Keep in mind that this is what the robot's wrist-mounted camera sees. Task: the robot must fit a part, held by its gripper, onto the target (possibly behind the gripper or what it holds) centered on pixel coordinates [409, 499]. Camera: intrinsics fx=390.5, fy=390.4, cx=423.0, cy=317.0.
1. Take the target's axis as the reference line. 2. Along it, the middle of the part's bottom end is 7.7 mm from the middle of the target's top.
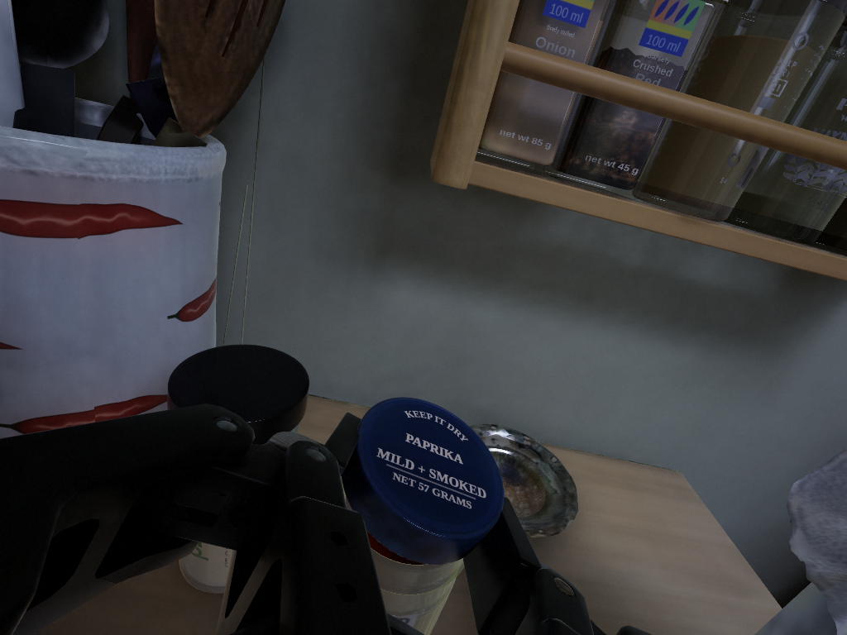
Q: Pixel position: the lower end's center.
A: [416, 481]

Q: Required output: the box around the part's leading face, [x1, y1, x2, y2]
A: [340, 419, 485, 565]

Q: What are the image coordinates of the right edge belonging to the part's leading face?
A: [485, 522]

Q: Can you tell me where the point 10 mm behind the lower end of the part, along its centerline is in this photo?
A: [430, 461]

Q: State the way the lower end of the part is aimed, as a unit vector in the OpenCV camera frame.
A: [-0.44, 0.79, 0.43]

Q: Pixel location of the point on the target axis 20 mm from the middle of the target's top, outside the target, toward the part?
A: [424, 455]

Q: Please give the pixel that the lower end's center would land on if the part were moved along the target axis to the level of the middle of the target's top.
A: [410, 497]

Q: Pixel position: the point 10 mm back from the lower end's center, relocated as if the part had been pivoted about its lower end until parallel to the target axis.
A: [424, 458]

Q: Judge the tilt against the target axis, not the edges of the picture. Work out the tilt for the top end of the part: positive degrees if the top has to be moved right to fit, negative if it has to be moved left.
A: -12°

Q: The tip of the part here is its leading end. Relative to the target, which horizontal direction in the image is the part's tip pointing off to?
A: Left

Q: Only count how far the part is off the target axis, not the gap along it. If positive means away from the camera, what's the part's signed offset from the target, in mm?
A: +0.9 mm

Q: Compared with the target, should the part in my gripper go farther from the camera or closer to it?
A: It should go closer to the camera.
